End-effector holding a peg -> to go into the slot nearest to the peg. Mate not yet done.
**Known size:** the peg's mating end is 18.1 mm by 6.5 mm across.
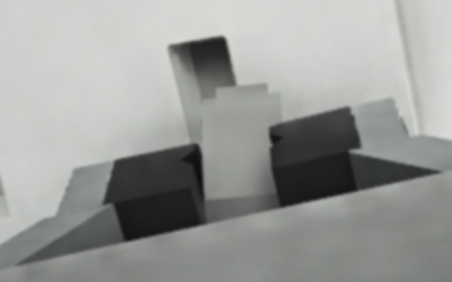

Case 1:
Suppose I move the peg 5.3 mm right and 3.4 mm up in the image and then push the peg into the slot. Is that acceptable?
No. That move goes the wrong way. Swing the peg's rear end 11.1 degrees left, pivoting on its leading end. Roll it 6.9 degrees counterclockwise, as seen from its rear end. Shift the peg 5.3 mm left and 3.4 mm up in the image. Then slide it straight in.
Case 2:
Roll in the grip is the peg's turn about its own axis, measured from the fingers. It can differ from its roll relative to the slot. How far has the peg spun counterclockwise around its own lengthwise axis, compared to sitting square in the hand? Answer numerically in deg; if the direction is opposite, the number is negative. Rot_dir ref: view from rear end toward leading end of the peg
-7.7
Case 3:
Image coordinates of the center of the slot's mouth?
[213, 117]
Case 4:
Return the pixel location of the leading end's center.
[248, 153]
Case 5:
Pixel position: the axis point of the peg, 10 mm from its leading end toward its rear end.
[249, 182]
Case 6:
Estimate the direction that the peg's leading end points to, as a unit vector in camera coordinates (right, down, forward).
[0.00, -0.35, 0.94]
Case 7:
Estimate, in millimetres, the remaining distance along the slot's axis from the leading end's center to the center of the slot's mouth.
3.3 mm
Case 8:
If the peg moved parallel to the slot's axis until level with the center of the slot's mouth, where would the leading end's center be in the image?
[253, 144]
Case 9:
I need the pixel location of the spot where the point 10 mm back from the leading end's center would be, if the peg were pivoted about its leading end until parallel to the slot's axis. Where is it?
[232, 181]
